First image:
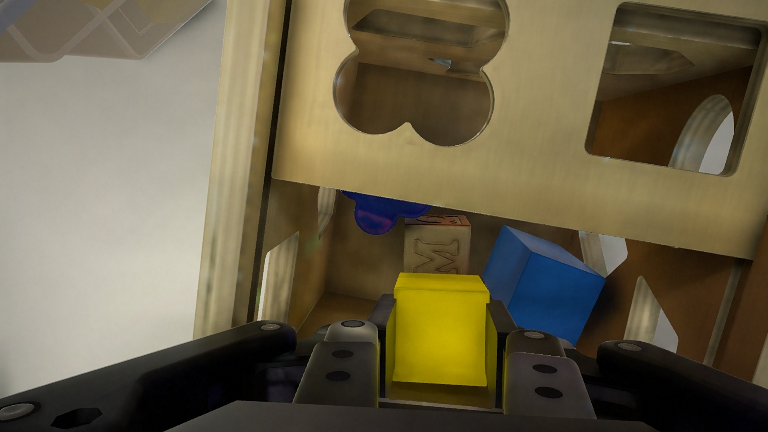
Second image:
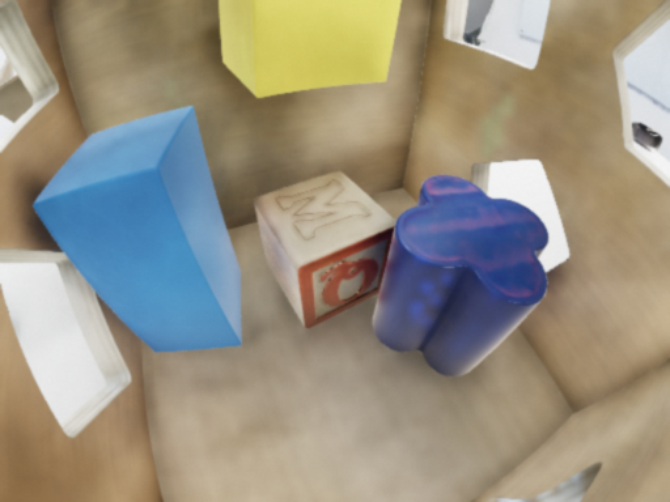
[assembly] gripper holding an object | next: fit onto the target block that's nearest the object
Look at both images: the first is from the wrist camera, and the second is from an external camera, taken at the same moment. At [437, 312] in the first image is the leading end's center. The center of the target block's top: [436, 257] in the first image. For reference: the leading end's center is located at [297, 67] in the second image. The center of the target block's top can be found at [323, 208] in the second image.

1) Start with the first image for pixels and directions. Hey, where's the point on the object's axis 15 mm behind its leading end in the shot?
[438, 323]
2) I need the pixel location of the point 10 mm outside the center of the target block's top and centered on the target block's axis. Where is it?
[437, 263]
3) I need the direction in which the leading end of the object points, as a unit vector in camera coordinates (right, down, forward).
[0.10, -0.04, 0.99]
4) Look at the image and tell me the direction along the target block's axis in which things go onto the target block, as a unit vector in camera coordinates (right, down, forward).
[0.08, -0.15, 0.99]
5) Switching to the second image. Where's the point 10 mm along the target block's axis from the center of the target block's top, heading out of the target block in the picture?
[322, 177]
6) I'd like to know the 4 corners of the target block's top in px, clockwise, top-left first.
[251, 196], [340, 168], [402, 223], [297, 269]
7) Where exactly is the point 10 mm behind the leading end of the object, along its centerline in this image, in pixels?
[299, 28]
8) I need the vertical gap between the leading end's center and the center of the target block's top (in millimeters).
34.7
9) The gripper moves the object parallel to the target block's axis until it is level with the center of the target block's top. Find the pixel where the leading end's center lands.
[303, 184]
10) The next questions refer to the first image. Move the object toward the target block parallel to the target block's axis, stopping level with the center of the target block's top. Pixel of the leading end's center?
[435, 285]
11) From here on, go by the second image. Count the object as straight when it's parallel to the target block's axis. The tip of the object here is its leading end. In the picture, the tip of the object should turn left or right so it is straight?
right
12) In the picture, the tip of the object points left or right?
left
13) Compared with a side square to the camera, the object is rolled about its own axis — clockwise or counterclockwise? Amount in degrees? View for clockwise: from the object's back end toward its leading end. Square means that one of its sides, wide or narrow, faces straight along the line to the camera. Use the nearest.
25° counterclockwise
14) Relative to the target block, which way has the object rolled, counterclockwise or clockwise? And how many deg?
0°
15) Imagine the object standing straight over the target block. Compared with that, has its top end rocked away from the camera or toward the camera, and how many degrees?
Toward the camera, 5 degrees.
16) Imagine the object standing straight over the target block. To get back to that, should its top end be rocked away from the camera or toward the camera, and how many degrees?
Away from the camera, 5 degrees.
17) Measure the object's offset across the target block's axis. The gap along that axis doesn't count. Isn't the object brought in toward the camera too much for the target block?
No
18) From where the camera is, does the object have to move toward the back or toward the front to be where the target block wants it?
front
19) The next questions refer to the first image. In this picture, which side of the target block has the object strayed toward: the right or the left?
It has strayed toward the left.
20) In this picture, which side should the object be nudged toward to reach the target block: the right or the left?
It should be nudged toward the right.
